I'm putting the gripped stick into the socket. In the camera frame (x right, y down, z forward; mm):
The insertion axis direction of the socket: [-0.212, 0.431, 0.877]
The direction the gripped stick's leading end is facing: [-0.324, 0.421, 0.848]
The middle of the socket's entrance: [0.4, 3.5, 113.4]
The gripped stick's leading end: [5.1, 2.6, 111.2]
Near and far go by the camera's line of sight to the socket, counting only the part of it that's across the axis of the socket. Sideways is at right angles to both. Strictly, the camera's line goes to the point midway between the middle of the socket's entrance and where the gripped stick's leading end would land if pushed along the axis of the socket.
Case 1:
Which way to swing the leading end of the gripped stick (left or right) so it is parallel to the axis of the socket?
right
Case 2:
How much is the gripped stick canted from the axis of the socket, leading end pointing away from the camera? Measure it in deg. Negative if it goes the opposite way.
-3
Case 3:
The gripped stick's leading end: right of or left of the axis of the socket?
right
